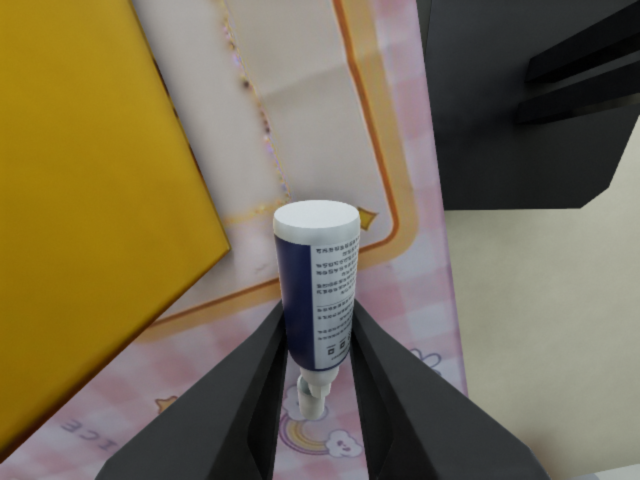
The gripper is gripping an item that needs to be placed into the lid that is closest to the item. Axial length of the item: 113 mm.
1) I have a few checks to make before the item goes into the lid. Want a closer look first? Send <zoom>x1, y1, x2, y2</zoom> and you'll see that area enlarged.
<zoom>240, 310, 370, 440</zoom>
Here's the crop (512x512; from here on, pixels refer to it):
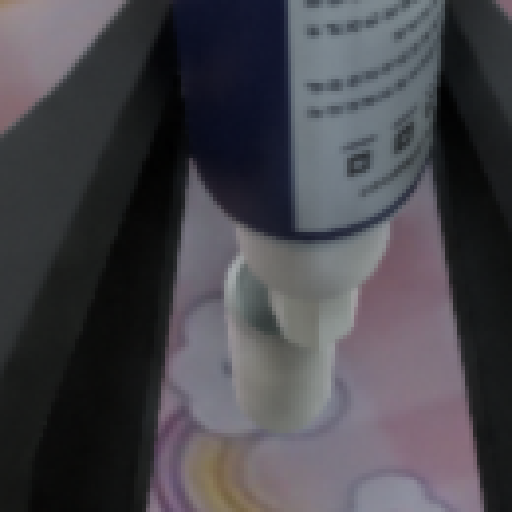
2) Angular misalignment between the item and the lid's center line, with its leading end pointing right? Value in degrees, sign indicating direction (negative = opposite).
1
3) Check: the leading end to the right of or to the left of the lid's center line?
Right
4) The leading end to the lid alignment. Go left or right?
Left
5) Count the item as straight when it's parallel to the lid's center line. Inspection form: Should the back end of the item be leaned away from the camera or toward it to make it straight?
The back end should be leaned 9° away from the camera.
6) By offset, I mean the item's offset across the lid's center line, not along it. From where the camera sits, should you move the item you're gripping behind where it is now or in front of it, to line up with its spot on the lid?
Behind
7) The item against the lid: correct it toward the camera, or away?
away
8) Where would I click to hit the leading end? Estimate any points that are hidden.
[314, 299]
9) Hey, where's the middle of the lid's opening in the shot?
[280, 286]
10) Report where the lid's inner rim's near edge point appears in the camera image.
[280, 335]
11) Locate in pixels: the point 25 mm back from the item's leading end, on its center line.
[312, 201]
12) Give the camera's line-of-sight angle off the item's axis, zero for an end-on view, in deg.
27
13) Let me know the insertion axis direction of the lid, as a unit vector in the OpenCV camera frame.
[0.01, 0.95, 0.31]
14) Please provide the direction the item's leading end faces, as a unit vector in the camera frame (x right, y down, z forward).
[0.01, 0.89, 0.46]
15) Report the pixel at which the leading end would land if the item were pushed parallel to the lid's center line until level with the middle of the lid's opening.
[315, 322]
